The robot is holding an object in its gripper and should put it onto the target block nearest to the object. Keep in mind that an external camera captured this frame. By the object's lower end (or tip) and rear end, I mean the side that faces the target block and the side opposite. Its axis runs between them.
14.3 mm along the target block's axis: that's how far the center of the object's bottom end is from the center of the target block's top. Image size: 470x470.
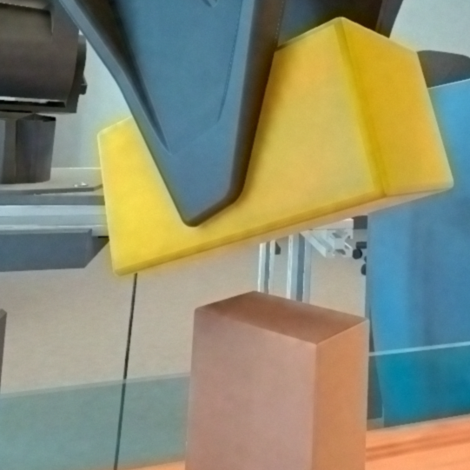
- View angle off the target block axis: 73°
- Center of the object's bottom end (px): [285, 232]

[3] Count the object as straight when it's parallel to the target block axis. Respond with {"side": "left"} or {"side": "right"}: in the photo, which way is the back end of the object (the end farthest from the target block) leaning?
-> {"side": "left"}

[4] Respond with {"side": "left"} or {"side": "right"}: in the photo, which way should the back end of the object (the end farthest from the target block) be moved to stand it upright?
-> {"side": "right"}
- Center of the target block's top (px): [282, 312]
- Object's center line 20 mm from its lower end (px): [264, 130]
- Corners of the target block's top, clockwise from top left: [193, 307], [255, 289], [373, 316], [319, 343]

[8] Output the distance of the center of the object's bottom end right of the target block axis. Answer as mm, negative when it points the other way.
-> -0.1

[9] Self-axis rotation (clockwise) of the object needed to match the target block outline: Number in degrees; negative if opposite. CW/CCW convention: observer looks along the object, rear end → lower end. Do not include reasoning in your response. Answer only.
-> 4

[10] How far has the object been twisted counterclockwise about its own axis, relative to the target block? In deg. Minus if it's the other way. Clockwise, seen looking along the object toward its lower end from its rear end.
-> 4
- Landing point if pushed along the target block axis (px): [282, 312]

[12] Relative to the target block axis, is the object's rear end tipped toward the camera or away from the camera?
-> Away
